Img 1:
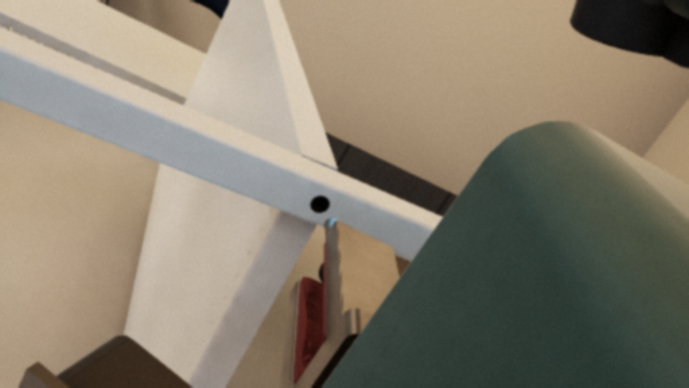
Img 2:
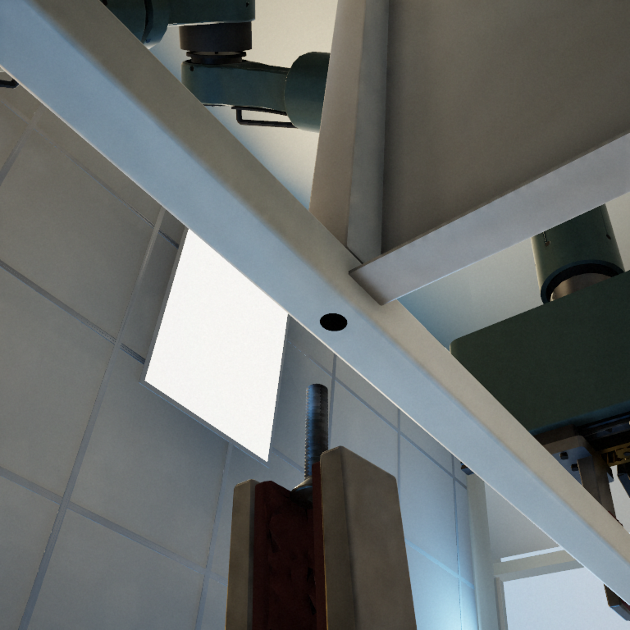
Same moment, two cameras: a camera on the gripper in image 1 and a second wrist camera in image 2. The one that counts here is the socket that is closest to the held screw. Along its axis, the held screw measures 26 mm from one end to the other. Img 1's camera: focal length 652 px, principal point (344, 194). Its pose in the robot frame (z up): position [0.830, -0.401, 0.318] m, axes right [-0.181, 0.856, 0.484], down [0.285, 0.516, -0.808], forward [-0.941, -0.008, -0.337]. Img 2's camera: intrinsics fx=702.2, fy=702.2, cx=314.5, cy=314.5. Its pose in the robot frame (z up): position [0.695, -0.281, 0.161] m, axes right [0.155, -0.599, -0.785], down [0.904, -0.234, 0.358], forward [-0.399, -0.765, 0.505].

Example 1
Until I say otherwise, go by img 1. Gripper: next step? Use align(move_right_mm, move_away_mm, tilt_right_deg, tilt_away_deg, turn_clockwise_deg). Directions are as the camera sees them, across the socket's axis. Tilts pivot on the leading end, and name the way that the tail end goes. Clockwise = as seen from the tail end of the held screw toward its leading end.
align(-2.0, 2.3, 5, 0, 0)
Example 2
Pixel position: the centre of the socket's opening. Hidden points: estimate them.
(320, 204)
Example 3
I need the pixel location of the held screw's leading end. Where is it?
(332, 223)
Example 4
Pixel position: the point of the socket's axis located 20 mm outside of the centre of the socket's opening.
(328, 236)
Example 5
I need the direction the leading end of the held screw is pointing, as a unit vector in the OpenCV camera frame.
[-0.08, -0.48, 0.88]
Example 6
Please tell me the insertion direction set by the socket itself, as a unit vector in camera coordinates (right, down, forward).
[-0.16, -0.46, 0.87]
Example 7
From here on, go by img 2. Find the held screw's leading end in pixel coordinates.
(317, 388)
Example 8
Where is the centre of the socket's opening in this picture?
(333, 322)
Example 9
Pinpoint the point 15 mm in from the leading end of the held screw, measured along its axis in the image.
(316, 449)
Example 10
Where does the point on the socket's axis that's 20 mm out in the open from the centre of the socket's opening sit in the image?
(327, 393)
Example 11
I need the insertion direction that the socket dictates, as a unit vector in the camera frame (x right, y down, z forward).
[0.08, -0.75, 0.66]
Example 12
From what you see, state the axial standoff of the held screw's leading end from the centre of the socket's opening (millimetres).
17 mm
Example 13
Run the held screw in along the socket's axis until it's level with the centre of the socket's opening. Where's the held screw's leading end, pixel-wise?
(323, 326)
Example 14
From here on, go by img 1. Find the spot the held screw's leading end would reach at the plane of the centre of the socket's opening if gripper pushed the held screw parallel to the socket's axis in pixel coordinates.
(324, 196)
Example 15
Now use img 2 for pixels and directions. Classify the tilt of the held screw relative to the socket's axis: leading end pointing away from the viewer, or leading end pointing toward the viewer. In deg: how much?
Toward, 1°
